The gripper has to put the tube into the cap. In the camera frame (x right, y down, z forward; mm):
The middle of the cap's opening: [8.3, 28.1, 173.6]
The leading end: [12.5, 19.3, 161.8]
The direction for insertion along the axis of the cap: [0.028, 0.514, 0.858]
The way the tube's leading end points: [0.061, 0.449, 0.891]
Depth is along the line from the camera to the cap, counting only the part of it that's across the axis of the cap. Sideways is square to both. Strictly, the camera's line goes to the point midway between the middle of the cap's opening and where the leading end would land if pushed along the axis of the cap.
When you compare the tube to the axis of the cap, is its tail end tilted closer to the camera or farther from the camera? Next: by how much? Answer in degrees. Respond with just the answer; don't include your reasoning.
Closer, 4°

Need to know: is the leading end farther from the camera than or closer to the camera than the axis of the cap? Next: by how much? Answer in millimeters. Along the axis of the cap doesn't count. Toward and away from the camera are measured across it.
Farther, 1.9 mm

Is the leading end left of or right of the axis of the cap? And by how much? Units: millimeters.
Right, 4.5 mm

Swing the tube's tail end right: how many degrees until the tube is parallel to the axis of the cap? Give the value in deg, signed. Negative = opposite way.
1
